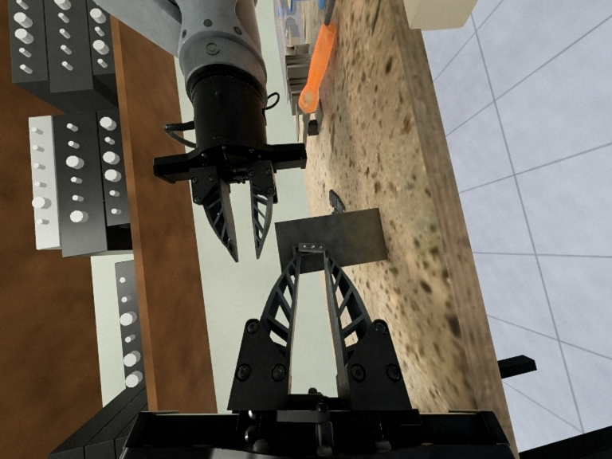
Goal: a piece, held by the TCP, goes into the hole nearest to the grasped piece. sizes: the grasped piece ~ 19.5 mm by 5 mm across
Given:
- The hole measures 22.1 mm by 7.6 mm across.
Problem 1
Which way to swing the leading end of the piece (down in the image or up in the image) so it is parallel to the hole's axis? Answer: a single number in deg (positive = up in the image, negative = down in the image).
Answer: 5
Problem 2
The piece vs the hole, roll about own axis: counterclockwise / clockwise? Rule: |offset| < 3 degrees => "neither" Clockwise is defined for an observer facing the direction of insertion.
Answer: Clockwise
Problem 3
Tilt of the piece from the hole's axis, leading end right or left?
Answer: Right
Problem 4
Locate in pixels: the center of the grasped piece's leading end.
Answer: (311, 249)
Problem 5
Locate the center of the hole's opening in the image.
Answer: (308, 249)
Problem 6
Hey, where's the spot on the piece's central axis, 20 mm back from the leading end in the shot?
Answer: (312, 247)
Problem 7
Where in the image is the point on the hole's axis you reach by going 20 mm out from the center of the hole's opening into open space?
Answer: (310, 250)
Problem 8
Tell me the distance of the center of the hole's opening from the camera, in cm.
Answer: 16.6 cm
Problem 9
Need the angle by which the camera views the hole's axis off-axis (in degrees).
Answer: 5 degrees
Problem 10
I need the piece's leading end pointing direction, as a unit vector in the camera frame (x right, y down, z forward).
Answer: [-0.01, 0.17, 0.99]
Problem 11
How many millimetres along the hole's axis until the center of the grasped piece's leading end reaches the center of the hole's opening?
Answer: Hard to tell from nearly end-on: probably 0 to 17 mm. A side view would help.
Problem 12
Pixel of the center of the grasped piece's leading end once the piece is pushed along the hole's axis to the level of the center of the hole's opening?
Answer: (310, 248)
